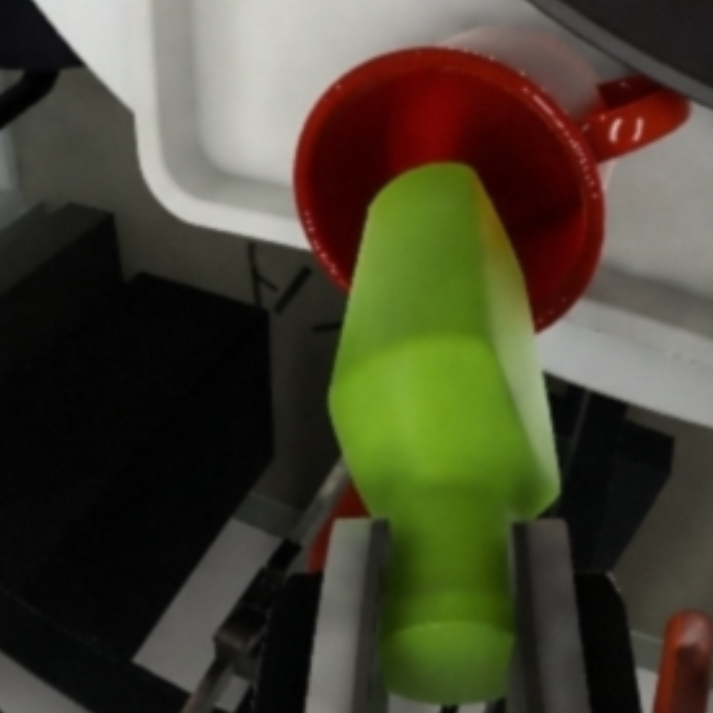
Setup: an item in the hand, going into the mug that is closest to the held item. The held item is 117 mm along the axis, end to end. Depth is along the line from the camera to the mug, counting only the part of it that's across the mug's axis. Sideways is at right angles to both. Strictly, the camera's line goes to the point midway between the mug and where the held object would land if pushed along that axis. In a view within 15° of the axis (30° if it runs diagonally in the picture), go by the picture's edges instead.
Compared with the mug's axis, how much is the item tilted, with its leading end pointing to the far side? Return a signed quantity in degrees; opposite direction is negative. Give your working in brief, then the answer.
Leading end at (448, 242)
50 mm back along its center line: (450, 355)
If it were straight, that would be at (368, 352)
The difference has a component of 38.9 px to the near side
At about 3.87 px/mm, that's 38.9 / 3.87 = 10.1 mm
Its rear end leans asin(10.1 / 50) = 12° that way, so its leading end points to the far side
Answer: 12

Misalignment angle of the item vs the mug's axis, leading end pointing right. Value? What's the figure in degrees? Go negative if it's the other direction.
-15

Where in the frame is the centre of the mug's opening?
(436, 213)

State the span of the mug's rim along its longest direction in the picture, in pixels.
297 px

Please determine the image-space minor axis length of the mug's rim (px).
254 px

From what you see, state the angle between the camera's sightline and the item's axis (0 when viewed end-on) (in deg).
25 degrees

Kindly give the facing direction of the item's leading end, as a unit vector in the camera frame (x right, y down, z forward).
[0.03, -0.62, 0.78]

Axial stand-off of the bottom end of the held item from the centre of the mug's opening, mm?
14.9 mm

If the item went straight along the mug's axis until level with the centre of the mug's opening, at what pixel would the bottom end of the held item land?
(466, 219)

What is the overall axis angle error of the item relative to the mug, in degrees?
19 degrees
